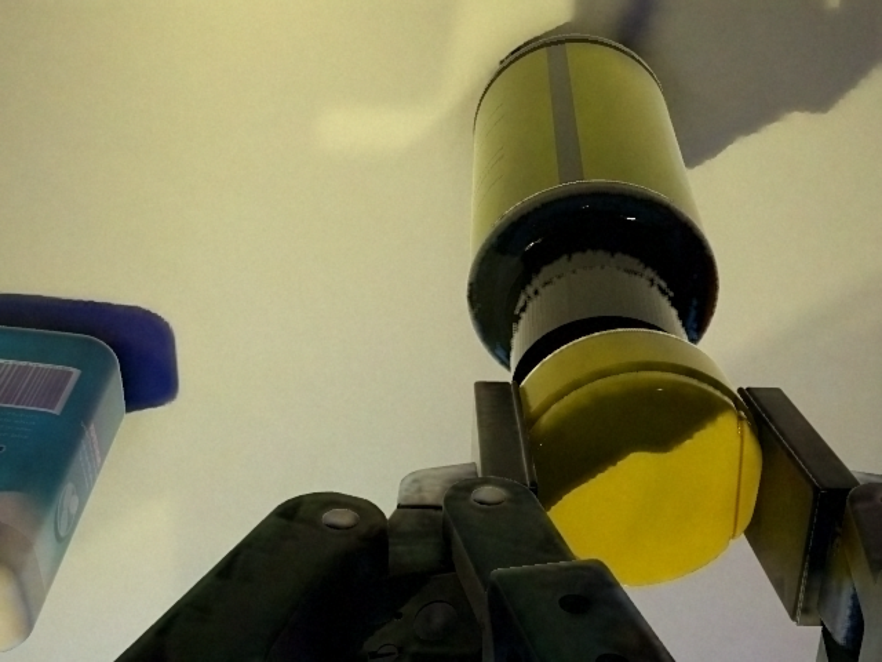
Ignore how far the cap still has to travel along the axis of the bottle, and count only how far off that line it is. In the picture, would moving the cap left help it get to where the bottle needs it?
Yes

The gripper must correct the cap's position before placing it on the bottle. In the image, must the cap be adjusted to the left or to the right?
To the left

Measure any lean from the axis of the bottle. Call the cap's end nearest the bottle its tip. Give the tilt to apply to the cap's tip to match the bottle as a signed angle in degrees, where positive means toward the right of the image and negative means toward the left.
+6°

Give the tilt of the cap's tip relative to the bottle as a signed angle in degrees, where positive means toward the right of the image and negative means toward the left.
-6°

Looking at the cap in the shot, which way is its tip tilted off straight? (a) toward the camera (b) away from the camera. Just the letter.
b

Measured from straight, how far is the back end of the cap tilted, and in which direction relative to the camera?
10°, toward the camera

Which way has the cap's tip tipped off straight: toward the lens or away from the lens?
Away from the lens, by 10°.

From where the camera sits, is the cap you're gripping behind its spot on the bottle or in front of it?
Behind
